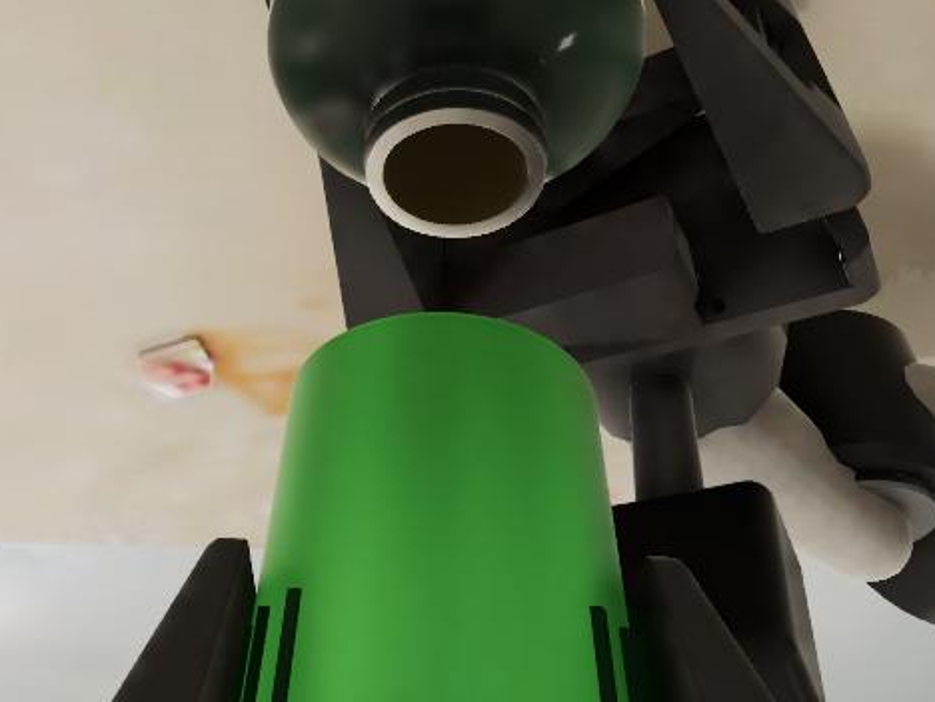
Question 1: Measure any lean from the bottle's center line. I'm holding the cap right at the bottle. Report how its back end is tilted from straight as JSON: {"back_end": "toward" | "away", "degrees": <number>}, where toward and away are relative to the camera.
{"back_end": "toward", "degrees": 6}

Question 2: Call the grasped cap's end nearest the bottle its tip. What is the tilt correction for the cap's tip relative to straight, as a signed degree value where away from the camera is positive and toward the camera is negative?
-6°

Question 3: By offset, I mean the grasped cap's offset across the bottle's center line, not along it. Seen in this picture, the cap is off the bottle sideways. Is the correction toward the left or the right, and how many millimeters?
Toward the right, 2.0 mm

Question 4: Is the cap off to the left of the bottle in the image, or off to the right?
It's off to the left.

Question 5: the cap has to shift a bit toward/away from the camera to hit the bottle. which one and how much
toward, 6.3 mm

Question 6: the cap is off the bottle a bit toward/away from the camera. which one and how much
away, 6.3 mm

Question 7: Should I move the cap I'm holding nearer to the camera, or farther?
I should move it nearer.
